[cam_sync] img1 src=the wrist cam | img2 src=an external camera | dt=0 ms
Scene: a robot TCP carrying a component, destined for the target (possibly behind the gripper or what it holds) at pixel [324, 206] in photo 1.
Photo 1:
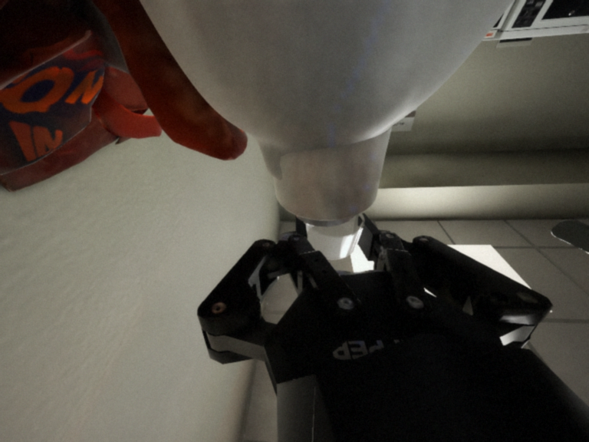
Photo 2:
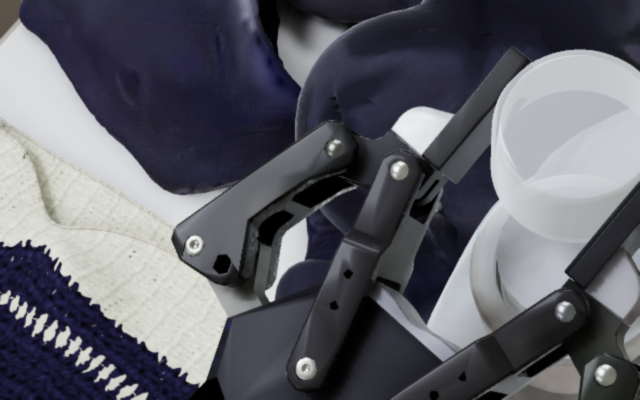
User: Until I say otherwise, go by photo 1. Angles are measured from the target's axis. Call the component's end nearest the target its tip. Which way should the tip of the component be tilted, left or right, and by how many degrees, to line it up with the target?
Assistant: Left, 4 degrees
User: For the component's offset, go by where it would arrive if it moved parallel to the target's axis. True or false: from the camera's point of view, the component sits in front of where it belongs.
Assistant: False
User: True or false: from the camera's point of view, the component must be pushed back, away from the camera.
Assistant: False
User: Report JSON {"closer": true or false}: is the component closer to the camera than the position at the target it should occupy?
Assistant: {"closer": false}
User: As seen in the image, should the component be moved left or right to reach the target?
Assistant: Left
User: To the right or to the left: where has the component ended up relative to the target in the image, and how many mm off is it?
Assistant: To the right, 6 mm
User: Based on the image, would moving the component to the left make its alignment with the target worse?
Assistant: No
